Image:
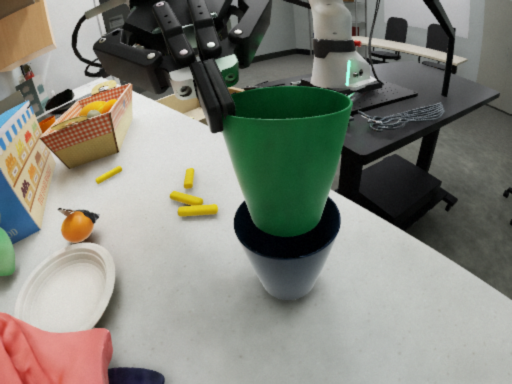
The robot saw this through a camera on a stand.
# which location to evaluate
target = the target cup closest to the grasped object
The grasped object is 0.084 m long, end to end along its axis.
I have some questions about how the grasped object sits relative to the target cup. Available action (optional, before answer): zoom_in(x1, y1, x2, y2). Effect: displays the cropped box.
zoom_in(180, 80, 420, 320)
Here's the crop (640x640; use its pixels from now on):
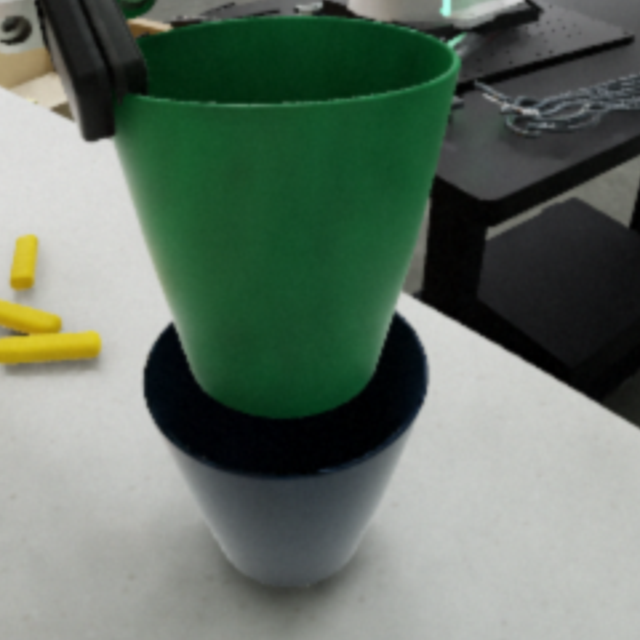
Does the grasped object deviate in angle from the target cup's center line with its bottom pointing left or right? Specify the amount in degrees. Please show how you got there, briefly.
Bottom at (283, 354)
50 mm back along its center line: (279, 187)
If it were straight, that would be at (275, 195)
The difference has a component of 3.9 px right
At about 4.29 px/mm, that's 3.9 / 4.29 = 0.9 mm
Its back end leans asin(0.9 / 50) = 1° that way, so its bottom points left
Answer: 1° left
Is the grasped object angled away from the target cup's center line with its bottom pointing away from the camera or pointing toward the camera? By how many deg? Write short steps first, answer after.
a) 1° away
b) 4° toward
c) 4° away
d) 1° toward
If it were straight, the grasped object would be seen about 47° from end-on
It's seen about 51° from end-on
Its back end leans 51 - 47 = 4° away from the camera, so its bottom points toward the camera
Answer: b
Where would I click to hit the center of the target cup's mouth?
(285, 363)
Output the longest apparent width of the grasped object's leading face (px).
187
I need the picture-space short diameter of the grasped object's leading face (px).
119
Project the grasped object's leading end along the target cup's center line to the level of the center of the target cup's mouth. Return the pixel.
(283, 362)
